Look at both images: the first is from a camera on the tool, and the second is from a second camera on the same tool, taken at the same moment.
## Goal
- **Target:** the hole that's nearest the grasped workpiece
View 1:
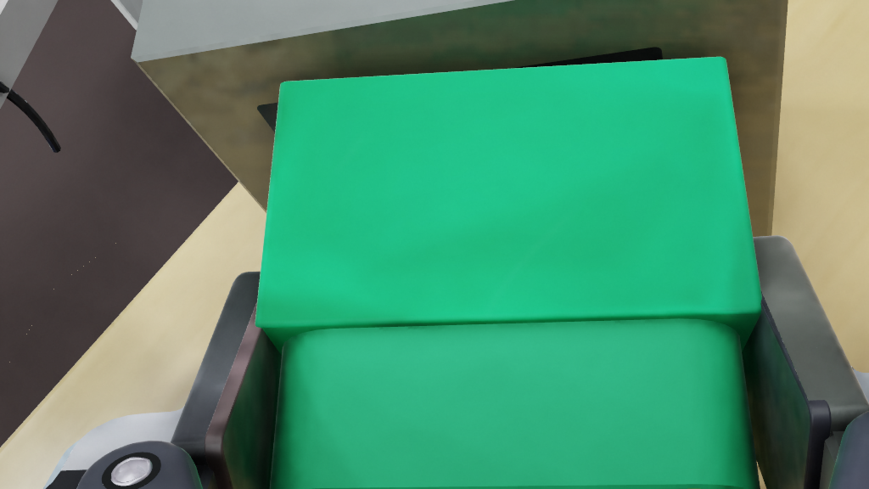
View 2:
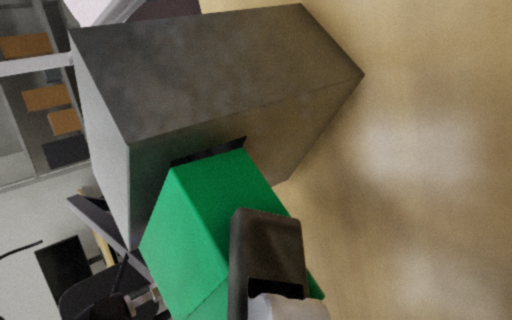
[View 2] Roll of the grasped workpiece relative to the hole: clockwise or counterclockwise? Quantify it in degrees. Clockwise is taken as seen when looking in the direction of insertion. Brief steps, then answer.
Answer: Across its leading end, its midline runs from (151, 214) to (217, 190)
Matched to the hole, that would run from (150, 217) to (218, 187)
So it's rolled about 9° clockwise
Final answer: Clockwise, 9°
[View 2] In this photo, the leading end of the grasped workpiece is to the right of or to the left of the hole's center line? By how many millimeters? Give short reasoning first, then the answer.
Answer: Leading end at (186, 201), hole at (198, 188)
Gap along the axis ≈ 6.8 mm
Pushed straight in, it lands at (179, 188)
Its miss has a component of 17.1 px left
Scale that way ≈ 2.36 px/mm
Offset = 17.1 / 2.36 = 7.2 mm
Final answer: Left, 7.2 mm
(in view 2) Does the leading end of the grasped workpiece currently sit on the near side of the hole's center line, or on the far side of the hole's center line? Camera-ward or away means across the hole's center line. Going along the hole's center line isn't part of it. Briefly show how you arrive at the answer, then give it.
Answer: View 2: leading end at (186, 201), hole at (198, 188)
View 1: leading end at (502, 129), hole at (471, 135)
Let g be the gap along the axis, d the offset away from view 2's camera, and s the offset to the right in view 2
s ≈ -7.3 mm
In view 2 it looks 2.5 mm out along the axis: 0.93 g + 0.36 d + 0.01 s = 2.5
In view 1 it looks 4.8 mm across the axis (right is positive): -0.83 d + 0.55 s = 4.8
Solving: g = 6.9 mm, d = -10.6 mm
Final answer: Near side
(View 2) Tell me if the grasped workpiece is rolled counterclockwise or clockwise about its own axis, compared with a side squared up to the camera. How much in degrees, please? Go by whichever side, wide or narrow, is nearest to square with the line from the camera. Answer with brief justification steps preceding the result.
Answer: Across its leading end, its midline runs from (151, 214) to (217, 190)
Square to the camera, that would run from (151, 221) to (219, 183)
So it's rolled about 28° clockwise
Final answer: Clockwise, 28°
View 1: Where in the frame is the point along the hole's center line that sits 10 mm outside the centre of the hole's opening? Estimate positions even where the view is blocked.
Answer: (471, 186)
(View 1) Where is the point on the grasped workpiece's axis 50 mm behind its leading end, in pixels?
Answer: (509, 450)
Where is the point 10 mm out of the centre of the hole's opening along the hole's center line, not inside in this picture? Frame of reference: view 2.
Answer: (208, 206)
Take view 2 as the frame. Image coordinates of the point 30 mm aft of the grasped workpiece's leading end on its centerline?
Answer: (223, 266)
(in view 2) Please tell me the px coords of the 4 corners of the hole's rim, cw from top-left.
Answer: (170, 161), (247, 135), (216, 205), (159, 230)
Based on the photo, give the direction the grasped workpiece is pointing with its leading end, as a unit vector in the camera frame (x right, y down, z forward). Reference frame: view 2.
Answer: [-0.54, -0.77, 0.34]
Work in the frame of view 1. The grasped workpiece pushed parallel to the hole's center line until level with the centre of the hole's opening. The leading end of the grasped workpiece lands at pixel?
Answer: (502, 93)
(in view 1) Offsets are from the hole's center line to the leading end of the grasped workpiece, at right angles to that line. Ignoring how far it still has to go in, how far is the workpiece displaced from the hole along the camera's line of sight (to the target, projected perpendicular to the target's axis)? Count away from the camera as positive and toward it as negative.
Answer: -11.8 mm
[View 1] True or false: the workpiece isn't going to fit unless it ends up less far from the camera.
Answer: False
